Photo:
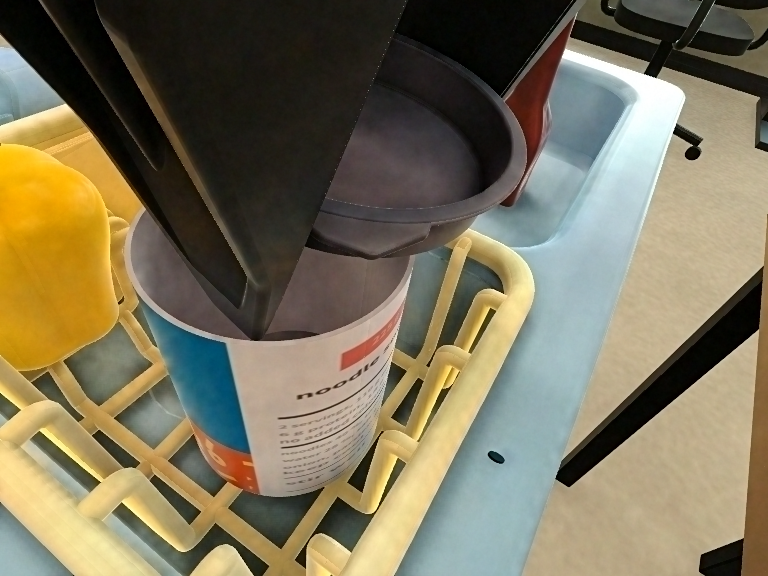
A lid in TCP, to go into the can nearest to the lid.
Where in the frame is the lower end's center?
(348, 149)
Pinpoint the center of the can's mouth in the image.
(278, 232)
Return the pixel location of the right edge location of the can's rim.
(410, 235)
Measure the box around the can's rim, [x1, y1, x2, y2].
[130, 159, 410, 342]
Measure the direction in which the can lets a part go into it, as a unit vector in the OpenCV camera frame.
[-0.12, 0.67, 0.73]
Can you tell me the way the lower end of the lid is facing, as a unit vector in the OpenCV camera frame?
[-0.23, 0.61, 0.75]
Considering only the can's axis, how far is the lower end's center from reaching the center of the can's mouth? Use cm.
1.9 cm
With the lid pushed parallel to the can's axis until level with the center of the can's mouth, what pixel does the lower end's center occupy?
(343, 222)
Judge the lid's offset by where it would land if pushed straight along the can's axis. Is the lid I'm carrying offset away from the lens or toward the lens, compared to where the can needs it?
It's offset away from the lens.
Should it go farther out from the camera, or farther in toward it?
Farther in toward the camera, 4 mm.
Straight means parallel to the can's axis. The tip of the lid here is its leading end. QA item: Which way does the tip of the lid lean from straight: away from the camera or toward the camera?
The tip leans 4° away from the camera.
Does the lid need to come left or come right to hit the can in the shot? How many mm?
Left, 15 mm
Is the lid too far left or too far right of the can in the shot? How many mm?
Right, 15 mm
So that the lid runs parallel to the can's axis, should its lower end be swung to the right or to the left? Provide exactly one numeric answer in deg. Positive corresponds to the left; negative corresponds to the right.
-6
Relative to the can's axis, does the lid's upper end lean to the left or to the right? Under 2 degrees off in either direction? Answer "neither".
right
